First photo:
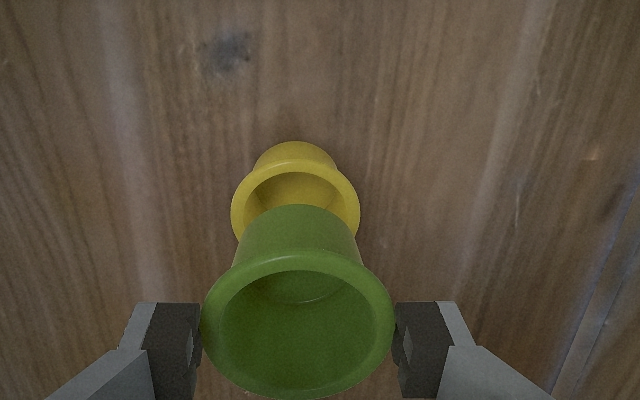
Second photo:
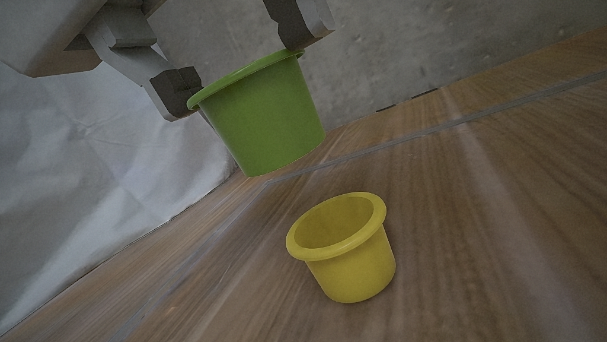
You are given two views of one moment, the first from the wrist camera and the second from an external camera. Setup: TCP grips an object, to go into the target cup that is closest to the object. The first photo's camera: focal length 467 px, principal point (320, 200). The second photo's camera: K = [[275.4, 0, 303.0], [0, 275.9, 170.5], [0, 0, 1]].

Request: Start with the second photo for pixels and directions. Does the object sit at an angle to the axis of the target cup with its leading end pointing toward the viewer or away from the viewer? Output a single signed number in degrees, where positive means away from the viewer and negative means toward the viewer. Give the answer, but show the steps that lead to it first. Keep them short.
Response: If it were straight, the object would be seen about 80° from end-on
It's seen about 78° from end-on
Its back end leans 80 - 78 = 2° toward the viewer, so its leading end points away from the viewer
Final answer: 2

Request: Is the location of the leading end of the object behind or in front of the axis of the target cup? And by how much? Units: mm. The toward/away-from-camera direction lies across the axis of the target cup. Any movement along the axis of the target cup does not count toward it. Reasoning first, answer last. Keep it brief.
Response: The second photo: leading end at (285, 154), target cup at (332, 219)
The first photo: leading end at (297, 255), target cup at (295, 219)
Let g be the gap along the axis, d the offset away from the second photo's camera, and s the offset to the right in the second photo
s ≈ -6.4 mm
In the second photo it looks 33.8 mm out along the axis: 0.89 g + 0.45 d + 0.01 s = 33.8
In the first photo it looks 11.8 mm out along the axis: 0.53 g + 0.76 d + 0.39 s = 11.8
Solving: g = 44.1 mm, d = -11.9 mm
Final answer: In front, 11.9 mm
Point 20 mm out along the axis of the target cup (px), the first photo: (296, 246)
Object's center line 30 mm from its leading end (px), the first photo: (298, 318)
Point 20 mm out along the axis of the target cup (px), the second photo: (316, 186)
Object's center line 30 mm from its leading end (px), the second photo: (252, 89)
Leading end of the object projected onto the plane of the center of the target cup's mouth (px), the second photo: (325, 234)
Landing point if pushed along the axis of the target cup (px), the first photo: (296, 192)
